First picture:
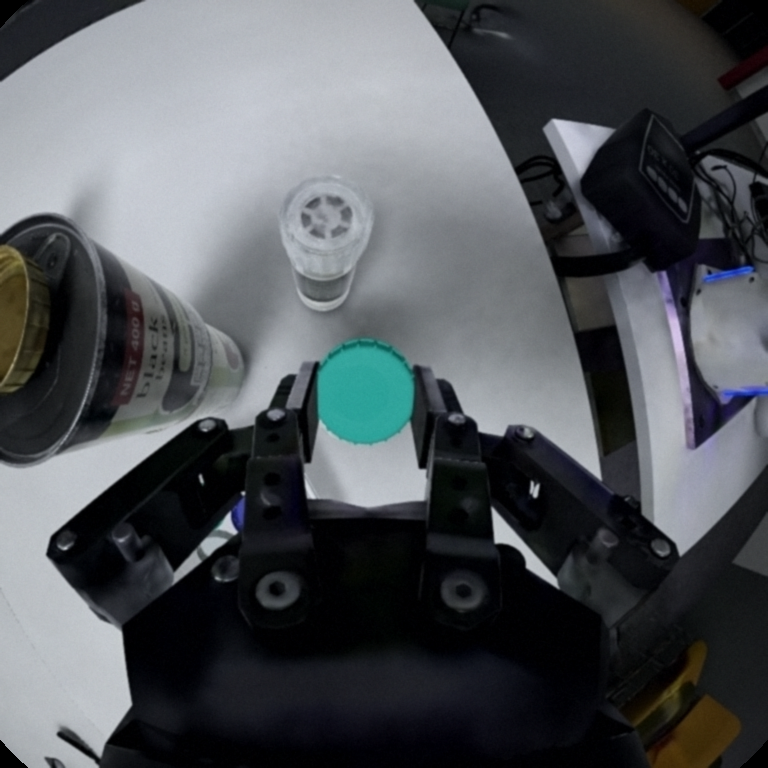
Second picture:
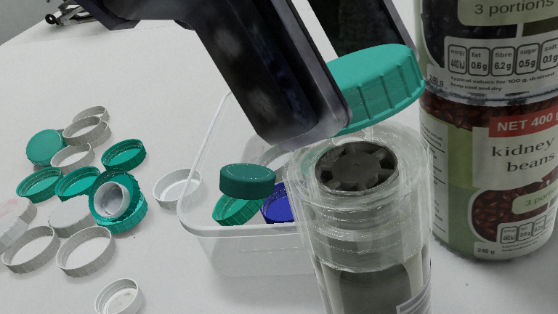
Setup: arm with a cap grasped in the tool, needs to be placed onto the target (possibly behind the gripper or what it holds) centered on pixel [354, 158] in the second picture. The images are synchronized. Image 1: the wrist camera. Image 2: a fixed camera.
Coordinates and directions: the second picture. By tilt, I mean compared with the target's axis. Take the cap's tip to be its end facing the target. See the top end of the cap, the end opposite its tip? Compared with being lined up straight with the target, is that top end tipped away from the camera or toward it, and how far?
Away from the camera, 14.1 degrees.
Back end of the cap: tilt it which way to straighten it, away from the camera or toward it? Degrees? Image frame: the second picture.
Toward the camera, 14.1°
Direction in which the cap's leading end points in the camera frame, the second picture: [0.38, 0.86, 0.33]
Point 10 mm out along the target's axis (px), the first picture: (363, 395)
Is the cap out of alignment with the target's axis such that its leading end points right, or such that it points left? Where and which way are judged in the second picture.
Right
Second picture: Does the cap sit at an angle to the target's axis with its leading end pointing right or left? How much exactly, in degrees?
Right, 10.9°
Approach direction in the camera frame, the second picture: [0.22, 0.79, 0.58]
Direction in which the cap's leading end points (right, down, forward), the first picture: [-0.05, -0.27, 0.96]
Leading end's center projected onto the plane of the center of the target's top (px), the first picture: (359, 389)
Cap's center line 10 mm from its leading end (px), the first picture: (364, 397)
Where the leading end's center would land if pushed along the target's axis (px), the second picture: (361, 158)
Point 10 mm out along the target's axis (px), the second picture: (349, 132)
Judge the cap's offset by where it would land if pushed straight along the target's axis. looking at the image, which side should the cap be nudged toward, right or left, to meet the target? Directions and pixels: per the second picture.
left
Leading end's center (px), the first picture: (364, 389)
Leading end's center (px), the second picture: (354, 107)
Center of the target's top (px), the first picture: (360, 394)
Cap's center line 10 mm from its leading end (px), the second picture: (342, 75)
